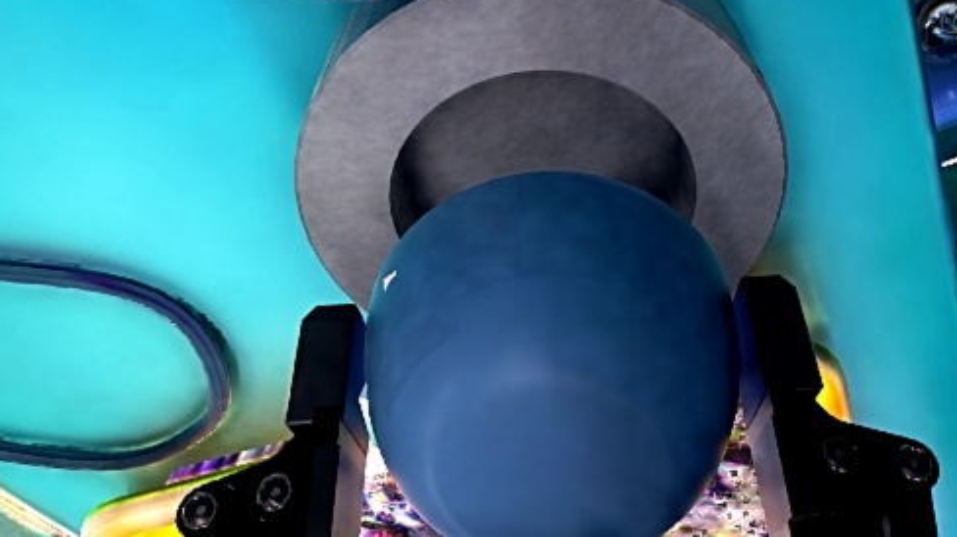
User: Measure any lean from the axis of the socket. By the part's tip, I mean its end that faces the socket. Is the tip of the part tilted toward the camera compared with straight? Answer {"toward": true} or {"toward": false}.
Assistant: {"toward": false}
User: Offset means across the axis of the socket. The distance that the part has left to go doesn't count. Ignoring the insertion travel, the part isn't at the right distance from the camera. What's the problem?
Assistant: It's too close to the camera.
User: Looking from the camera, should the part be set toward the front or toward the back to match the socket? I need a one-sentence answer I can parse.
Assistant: It should be set toward the back.
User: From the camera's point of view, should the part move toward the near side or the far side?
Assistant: Toward the far side.
